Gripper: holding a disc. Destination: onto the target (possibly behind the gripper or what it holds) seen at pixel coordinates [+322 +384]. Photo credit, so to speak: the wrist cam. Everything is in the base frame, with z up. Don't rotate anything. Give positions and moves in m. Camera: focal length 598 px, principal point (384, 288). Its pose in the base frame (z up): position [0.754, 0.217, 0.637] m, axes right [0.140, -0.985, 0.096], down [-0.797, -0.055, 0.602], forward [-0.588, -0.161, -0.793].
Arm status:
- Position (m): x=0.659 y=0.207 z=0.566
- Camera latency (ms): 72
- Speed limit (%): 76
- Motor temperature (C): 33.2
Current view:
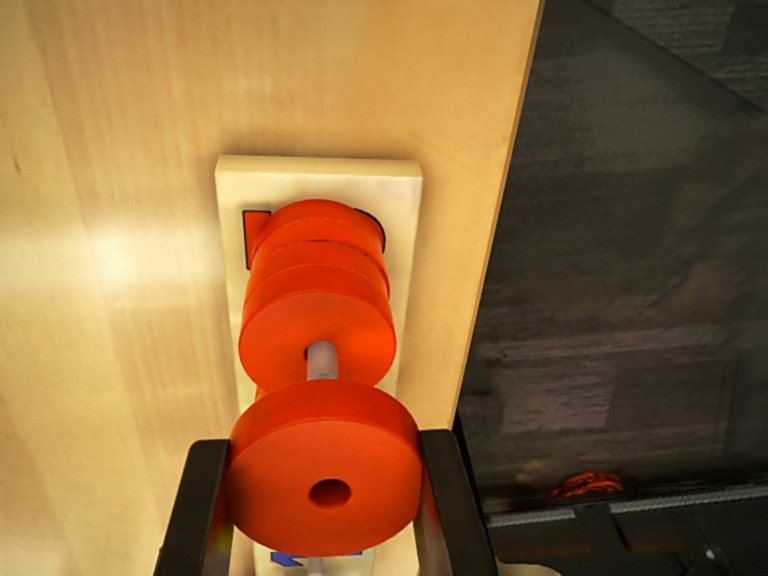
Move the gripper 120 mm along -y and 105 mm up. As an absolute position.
x=0.659 y=0.087 z=0.671
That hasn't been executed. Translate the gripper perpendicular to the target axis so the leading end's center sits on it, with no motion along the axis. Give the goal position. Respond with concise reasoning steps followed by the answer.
Now at x=0.659 y=0.207 z=0.566
Move by x=-0.002 y=0.000 z=0.000
x: 0.659 - 0.002 = 0.657
y: 0.207 + 0.000 = 0.207
z: 0.566 + 0.000 = 0.566
So: x=0.657 y=0.207 z=0.566
